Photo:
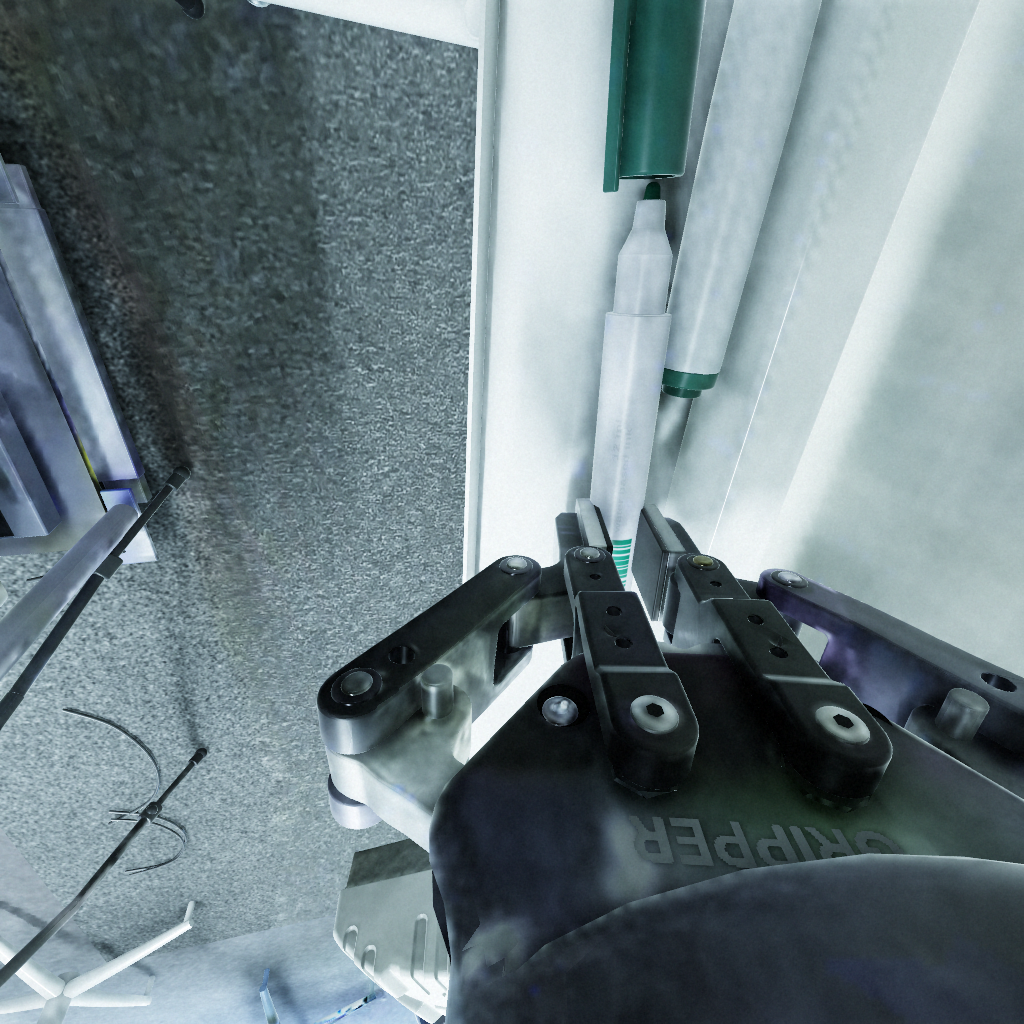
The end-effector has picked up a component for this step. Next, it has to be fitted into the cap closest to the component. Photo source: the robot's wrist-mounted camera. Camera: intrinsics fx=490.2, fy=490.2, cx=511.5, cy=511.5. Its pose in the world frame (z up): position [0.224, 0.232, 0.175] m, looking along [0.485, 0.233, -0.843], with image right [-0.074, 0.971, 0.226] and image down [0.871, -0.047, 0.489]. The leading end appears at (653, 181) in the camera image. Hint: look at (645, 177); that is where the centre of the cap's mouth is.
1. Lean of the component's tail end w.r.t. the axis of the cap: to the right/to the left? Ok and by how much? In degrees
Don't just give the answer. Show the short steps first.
Leading end at (653, 181)
50 mm back along its center line: (629, 387)
If it were straight, that would be at (633, 383)
The difference has a component of 2.9 px to the left
At about 3.48 px/mm, that's 2.9 / 3.48 = 0.8 mm
Its tail end leans asin(0.8 / 50) = 1° that way, so its leading end points to the right
Answer: left, 1°
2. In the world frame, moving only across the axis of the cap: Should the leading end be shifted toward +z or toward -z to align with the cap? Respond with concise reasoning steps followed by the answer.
Move to the right ≈ -2.1 mm, along [-0.09, 0.89, 0.44]
Move further from the camera ≈ -4.9 mm, along [-0.05, 0.44, -0.90]
z: -2.1 × 0.44 + -4.9 × -0.9 = 3.5 mm
Answer: +z
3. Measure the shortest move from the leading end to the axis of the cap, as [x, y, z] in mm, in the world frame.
[0.4, -4.0, 3.5]
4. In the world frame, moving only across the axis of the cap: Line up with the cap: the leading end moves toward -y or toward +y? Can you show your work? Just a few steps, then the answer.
Move to the right ≈ -2.1 mm, along [-0.09, 0.89, 0.44]
Move further from the camera ≈ -4.9 mm, along [-0.05, 0.44, -0.90]
y: -2.1 × 0.89 + -4.9 × 0.44 = -4.0 mm
Answer: -y
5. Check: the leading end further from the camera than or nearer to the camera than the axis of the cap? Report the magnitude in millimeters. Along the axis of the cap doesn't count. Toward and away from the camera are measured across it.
Unclear from this view: probably between 2.0 mm nearer and 15.0 mm further. I'd look again from closer, or from another side.
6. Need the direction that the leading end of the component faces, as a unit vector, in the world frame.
[-1.00, -0.05, -0.07]
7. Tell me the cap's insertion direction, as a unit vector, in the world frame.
[-0.99, -0.10, 0.01]
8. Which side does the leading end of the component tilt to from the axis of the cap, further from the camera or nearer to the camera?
further
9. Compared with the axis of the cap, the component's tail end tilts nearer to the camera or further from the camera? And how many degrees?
nearer, 5°
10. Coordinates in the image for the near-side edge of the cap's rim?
(645, 175)
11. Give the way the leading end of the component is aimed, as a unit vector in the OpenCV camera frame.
[0.01, -0.90, -0.44]
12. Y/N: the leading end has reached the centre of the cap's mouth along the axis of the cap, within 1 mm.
yes
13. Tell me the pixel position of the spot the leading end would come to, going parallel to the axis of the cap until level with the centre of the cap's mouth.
(654, 178)
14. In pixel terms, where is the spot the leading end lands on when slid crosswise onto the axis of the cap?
(645, 181)
